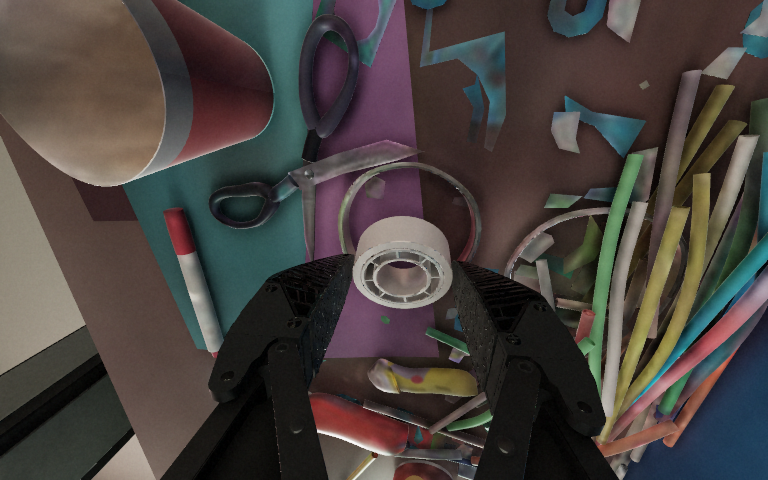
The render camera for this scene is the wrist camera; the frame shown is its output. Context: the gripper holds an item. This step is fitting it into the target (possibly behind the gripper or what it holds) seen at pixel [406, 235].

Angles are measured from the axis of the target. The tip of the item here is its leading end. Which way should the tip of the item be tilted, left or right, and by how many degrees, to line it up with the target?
Right, 8 degrees

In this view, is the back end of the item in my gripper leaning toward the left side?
No

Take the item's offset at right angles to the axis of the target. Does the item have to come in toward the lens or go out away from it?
in

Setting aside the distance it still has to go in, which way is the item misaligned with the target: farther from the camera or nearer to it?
Farther

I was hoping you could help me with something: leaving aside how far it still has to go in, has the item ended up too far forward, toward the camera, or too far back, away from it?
back

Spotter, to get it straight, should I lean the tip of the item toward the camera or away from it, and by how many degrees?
Away from the camera, 17°
